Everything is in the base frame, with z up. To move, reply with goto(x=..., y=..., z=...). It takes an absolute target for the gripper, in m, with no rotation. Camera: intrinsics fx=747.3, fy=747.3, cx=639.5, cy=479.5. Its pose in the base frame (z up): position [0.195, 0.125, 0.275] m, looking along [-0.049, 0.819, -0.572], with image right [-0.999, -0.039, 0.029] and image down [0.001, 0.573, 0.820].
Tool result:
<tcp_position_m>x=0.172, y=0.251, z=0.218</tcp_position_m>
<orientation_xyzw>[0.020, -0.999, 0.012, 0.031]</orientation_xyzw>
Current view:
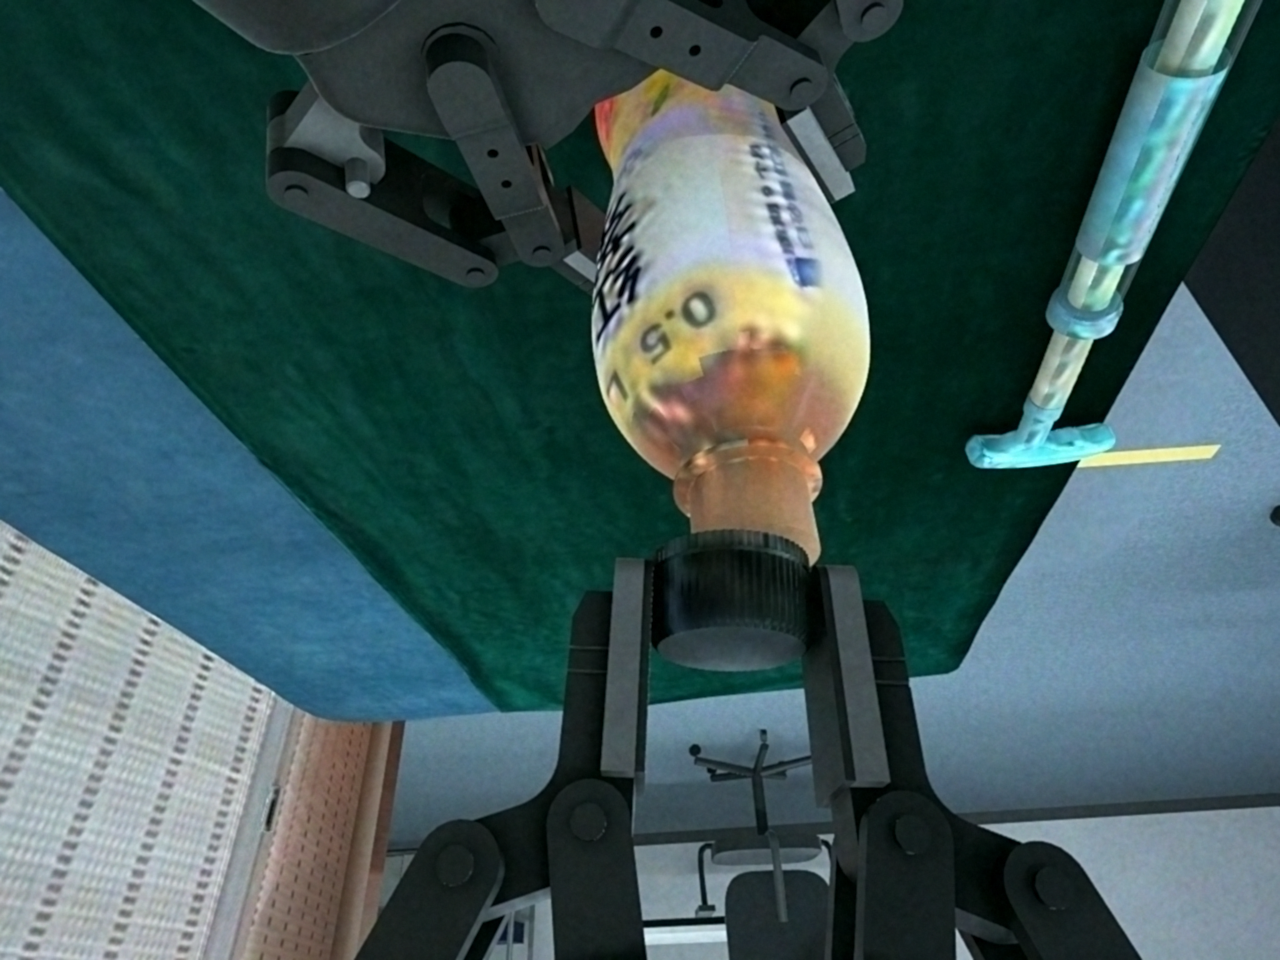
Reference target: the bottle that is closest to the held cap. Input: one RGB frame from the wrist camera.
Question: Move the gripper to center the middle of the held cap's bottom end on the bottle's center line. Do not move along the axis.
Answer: goto(x=0.166, y=0.253, z=0.218)

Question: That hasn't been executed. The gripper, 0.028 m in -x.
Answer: goto(x=0.144, y=0.251, z=0.218)
